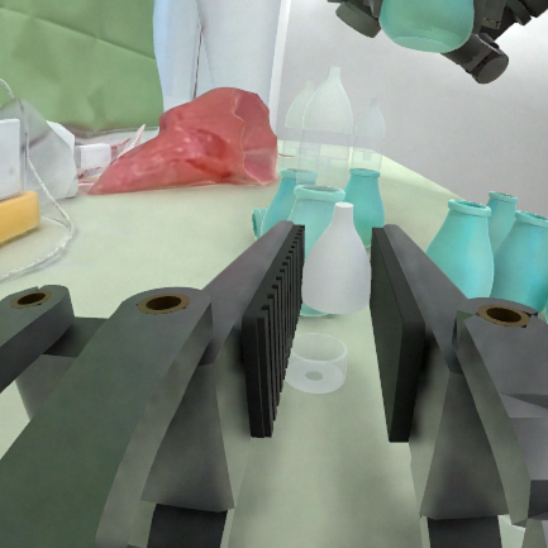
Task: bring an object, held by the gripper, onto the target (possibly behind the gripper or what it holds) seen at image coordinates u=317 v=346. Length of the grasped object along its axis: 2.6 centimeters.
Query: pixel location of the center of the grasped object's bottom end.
(335, 295)
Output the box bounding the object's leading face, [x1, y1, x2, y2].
[299, 278, 370, 315]
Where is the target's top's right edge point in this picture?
(348, 350)
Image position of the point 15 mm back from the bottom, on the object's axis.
(340, 245)
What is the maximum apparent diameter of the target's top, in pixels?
62
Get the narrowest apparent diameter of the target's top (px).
30
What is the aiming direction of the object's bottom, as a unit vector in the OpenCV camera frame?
[-0.09, 0.84, 0.53]
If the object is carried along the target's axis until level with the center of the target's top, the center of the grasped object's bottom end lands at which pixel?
(327, 360)
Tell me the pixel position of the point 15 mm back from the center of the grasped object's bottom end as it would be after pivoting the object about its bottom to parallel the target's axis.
(341, 243)
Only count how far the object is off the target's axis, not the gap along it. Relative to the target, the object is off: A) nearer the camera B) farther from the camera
A
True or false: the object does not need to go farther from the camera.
False
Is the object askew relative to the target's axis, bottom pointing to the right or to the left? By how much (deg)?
1° right
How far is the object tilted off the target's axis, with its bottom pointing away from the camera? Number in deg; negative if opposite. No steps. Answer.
+7
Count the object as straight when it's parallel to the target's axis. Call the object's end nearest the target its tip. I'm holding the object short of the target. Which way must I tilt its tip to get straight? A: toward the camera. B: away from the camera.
A
